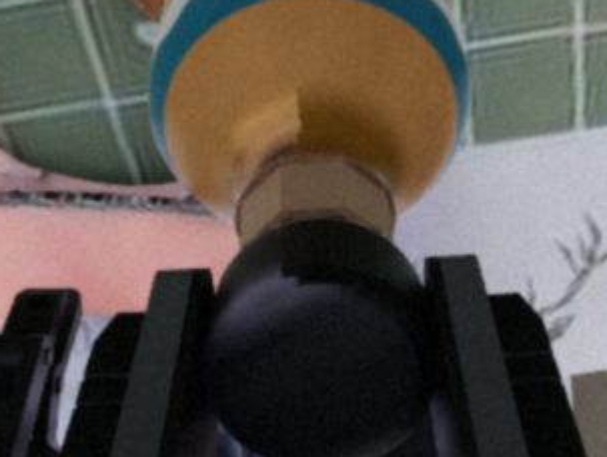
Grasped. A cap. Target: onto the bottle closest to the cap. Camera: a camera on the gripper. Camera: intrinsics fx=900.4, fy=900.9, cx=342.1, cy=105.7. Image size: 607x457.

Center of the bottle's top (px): (317, 270)
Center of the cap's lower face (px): (320, 306)
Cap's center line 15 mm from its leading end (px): (320, 369)
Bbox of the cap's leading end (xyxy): [217, 212, 422, 393]
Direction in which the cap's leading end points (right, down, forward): [-0.03, -0.32, 0.95]
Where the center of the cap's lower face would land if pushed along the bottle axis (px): (318, 269)
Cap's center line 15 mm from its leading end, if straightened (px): (323, 389)
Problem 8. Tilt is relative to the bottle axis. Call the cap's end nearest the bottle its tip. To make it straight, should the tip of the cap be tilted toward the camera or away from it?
The tip should be tilted 13° toward the camera.
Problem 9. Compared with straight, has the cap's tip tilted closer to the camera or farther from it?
Farther from the camera.
